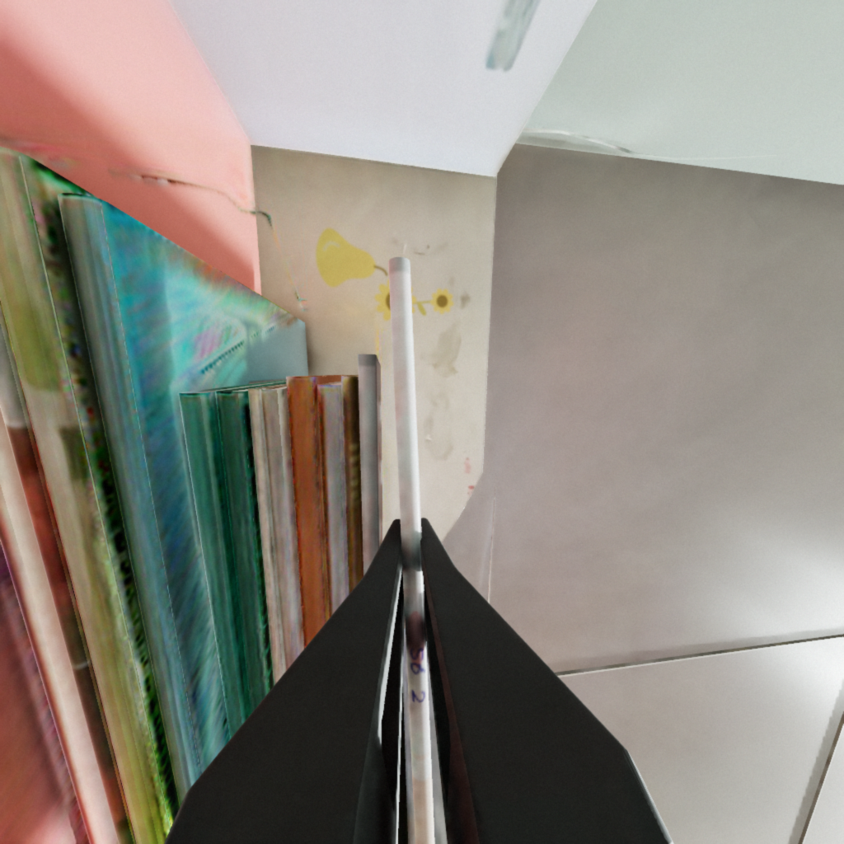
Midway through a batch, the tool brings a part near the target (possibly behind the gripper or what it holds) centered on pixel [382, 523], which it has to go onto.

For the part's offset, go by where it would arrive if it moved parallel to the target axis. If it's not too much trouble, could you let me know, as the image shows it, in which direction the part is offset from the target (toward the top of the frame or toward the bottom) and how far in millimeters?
Toward the top of the frame, 2.2 mm

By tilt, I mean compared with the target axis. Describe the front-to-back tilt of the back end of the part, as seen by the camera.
Leaning toward the camera

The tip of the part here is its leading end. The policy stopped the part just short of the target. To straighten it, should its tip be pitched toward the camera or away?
Its tip should be pitched toward the camera.

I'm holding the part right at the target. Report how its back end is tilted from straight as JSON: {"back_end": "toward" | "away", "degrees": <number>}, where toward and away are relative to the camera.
{"back_end": "toward", "degrees": 5}
